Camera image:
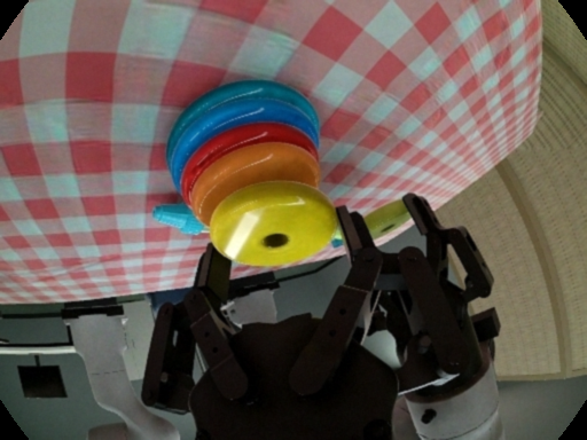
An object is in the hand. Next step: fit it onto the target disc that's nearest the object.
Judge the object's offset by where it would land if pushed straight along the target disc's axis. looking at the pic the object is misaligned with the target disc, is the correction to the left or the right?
to the left
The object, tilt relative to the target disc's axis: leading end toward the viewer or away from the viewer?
away
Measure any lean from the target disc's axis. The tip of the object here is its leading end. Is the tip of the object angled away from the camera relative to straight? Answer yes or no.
yes
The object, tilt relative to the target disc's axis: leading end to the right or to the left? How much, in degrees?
11° right
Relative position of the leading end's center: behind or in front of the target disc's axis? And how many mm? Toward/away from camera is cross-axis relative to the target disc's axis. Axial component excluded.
2 mm in front
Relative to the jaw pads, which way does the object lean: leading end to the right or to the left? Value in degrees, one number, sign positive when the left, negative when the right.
0
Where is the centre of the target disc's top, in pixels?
(260, 202)
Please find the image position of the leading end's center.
(273, 221)
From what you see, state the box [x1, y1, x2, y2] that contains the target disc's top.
[195, 158, 319, 232]
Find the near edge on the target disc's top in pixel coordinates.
(246, 164)
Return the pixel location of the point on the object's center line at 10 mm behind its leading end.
(275, 235)
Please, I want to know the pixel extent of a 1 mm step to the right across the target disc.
1.5
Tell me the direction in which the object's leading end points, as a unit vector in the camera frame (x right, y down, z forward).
[-0.15, -0.81, 0.57]
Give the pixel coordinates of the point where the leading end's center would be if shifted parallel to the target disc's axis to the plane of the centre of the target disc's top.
(265, 199)
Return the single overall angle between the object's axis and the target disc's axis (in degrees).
16
